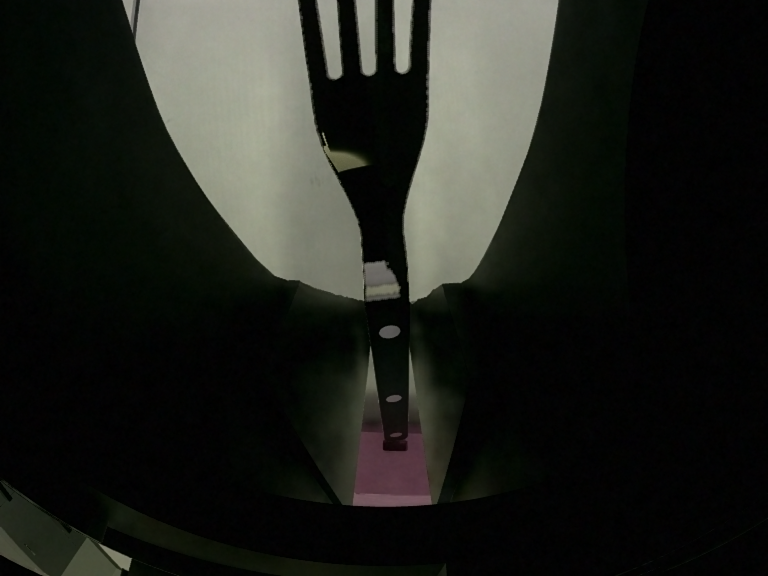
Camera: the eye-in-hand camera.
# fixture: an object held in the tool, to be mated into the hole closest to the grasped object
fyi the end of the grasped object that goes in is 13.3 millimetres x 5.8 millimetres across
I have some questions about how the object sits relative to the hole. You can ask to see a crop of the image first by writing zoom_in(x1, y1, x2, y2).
zoom_in(350, 380, 450, 480)
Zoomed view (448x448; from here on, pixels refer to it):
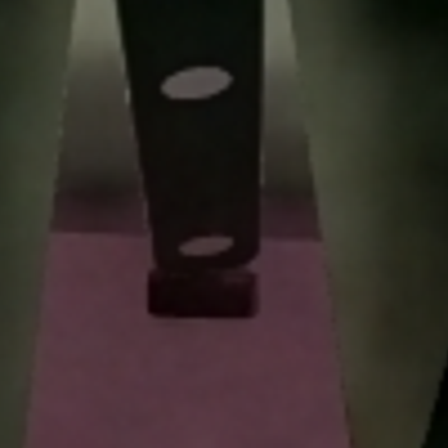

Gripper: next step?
Tilt the object's back end 3° to the right and 6° away from the viewer, pivoting on its leading end. Twist it 9° clockwise, as seen from its back end. Then slide it straight in.
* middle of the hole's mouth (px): (202, 293)
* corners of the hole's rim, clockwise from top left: (147, 267), (258, 270), (259, 319), (145, 316)
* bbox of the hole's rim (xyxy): [145, 267, 259, 319]
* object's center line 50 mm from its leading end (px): (195, 94)
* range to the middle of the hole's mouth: 21.2 cm
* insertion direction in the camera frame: [-0.02, 0.75, 0.66]
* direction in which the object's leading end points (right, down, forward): [0.05, 0.69, 0.73]
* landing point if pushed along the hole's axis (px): (200, 293)
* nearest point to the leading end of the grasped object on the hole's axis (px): (207, 257)
